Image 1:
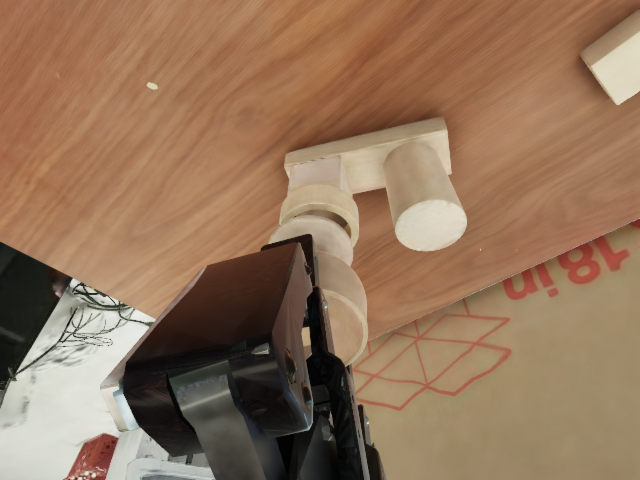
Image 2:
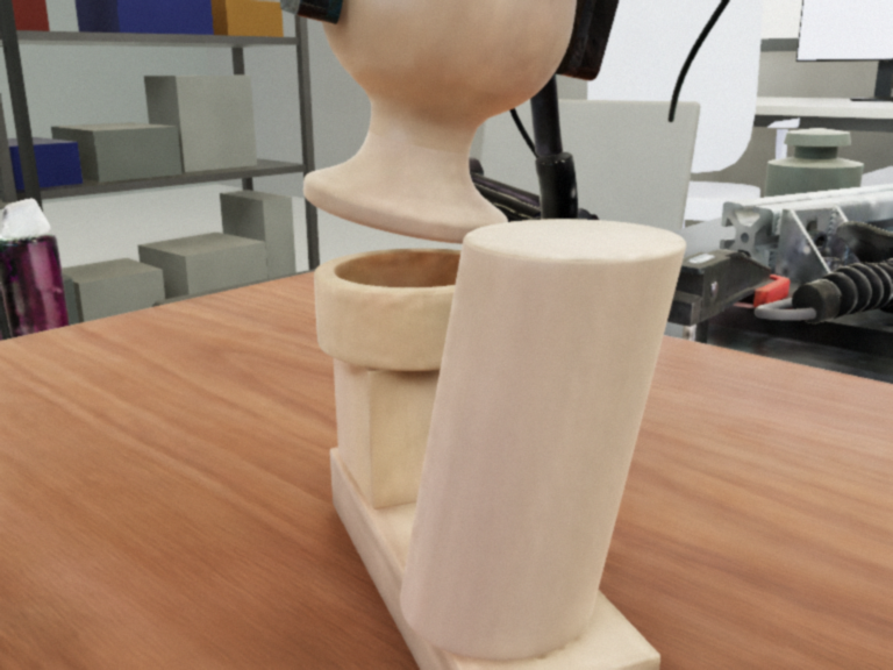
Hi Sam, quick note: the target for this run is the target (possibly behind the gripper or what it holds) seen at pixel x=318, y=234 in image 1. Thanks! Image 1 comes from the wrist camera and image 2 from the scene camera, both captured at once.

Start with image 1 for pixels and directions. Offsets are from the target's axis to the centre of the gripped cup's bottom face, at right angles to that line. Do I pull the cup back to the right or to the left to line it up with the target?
right

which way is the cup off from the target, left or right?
left

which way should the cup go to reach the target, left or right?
right

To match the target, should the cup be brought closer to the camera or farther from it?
Closer

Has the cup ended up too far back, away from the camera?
Yes

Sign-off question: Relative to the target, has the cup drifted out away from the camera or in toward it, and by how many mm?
Out away from the camera, 2 mm

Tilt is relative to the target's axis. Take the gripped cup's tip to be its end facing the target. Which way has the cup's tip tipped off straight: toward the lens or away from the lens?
Away from the lens, by 13°.

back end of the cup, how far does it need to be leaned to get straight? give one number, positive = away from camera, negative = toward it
+13°

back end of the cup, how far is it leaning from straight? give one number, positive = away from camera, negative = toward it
-13°
